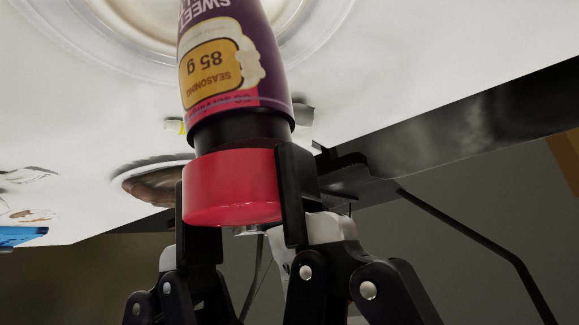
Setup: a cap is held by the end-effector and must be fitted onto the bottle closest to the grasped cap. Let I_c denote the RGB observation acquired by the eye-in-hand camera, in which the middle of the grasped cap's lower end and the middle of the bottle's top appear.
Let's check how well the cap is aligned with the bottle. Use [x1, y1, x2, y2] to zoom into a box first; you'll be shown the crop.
[130, 70, 360, 300]
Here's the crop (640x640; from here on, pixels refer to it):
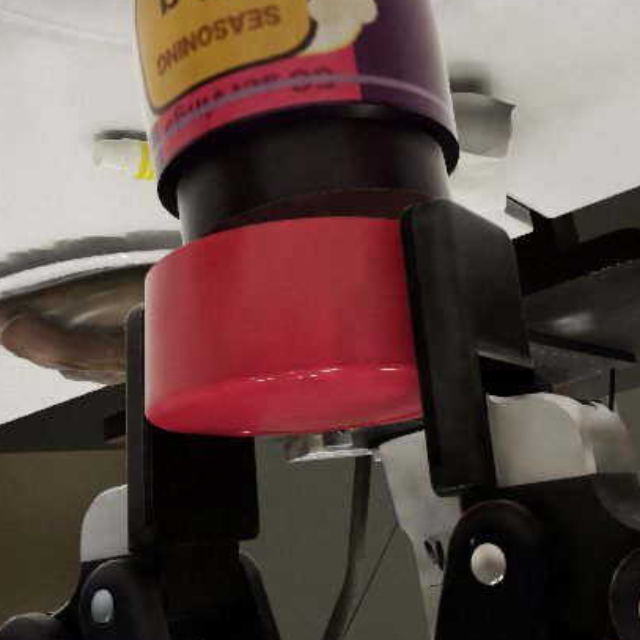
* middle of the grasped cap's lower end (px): (316, 277)
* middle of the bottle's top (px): (325, 247)
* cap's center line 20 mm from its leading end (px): (325, 407)
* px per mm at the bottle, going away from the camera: 2.2
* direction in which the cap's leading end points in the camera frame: [-0.12, -0.94, 0.32]
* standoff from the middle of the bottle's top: 5 mm
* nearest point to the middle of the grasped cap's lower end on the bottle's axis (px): (330, 275)
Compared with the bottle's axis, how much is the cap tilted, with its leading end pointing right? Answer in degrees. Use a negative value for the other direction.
5
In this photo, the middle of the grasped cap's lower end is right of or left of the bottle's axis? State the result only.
left
